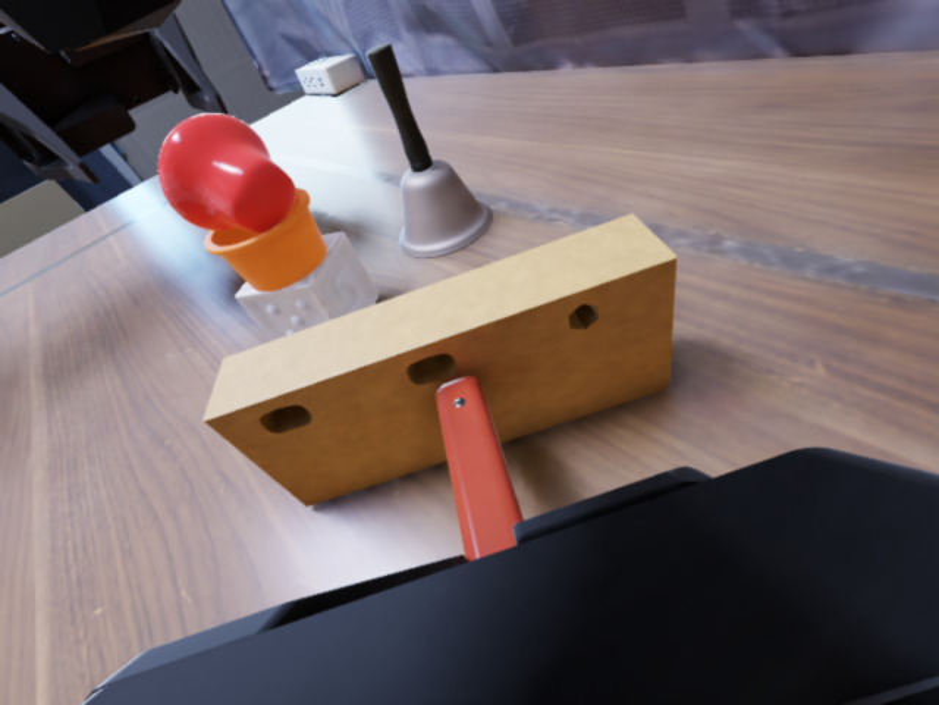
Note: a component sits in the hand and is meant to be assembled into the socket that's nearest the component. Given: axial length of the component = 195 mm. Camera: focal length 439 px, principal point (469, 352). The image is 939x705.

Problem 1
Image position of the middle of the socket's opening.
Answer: (431, 369)
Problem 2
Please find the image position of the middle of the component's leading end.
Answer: (457, 386)
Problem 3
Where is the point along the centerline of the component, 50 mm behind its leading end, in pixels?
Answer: (487, 504)
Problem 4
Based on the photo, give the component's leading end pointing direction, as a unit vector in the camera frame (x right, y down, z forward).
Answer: [-0.19, -0.61, 0.77]
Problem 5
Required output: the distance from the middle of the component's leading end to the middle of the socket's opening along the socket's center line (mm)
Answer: 2.6 mm
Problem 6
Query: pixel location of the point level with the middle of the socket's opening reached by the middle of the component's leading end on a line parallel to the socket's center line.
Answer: (456, 380)
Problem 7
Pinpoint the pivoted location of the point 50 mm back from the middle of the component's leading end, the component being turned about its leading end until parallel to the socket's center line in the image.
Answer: (485, 511)
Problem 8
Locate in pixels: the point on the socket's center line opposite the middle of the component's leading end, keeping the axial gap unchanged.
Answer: (432, 374)
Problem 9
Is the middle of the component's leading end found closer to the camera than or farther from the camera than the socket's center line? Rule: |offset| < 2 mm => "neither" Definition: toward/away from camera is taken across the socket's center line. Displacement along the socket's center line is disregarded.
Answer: Farther
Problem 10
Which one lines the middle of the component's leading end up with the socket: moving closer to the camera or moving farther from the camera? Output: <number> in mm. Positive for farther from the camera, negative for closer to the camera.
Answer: -8.5
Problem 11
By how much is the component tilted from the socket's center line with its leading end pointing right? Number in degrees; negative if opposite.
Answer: -1
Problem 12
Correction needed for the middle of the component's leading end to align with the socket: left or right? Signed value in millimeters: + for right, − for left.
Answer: -8.0
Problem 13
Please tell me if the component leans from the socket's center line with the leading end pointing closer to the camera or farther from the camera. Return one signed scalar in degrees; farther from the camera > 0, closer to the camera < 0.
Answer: 4
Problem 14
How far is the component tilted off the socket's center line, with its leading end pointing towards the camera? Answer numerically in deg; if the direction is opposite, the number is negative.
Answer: -4
